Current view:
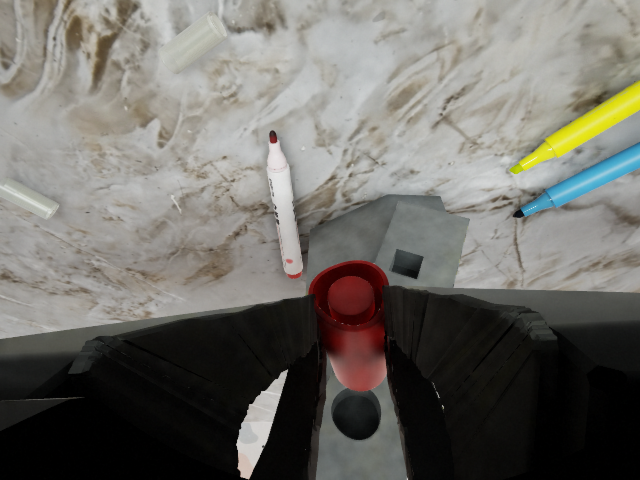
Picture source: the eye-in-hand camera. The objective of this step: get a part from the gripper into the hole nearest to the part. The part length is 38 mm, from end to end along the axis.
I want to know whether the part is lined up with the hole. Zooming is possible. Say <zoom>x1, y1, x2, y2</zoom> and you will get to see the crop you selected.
<zoom>260, 230, 490, 460</zoom>
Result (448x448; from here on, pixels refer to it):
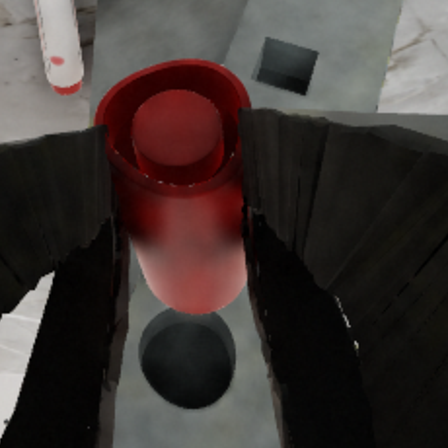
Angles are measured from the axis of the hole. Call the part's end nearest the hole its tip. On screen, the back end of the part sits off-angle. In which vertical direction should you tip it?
Down
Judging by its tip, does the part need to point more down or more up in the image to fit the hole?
up
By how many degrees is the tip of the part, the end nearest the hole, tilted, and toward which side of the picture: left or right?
4° to the right
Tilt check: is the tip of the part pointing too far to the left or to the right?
right
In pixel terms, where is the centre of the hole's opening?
x=188, y=353
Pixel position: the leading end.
x=195, y=259
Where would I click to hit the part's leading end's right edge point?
x=250, y=256
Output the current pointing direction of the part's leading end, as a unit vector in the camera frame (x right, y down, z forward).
[0.14, 0.64, 0.75]
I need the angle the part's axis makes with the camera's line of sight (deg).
22 degrees
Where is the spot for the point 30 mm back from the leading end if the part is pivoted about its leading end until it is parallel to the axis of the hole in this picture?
x=201, y=172
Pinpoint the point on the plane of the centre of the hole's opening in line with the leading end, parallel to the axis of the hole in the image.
x=188, y=355
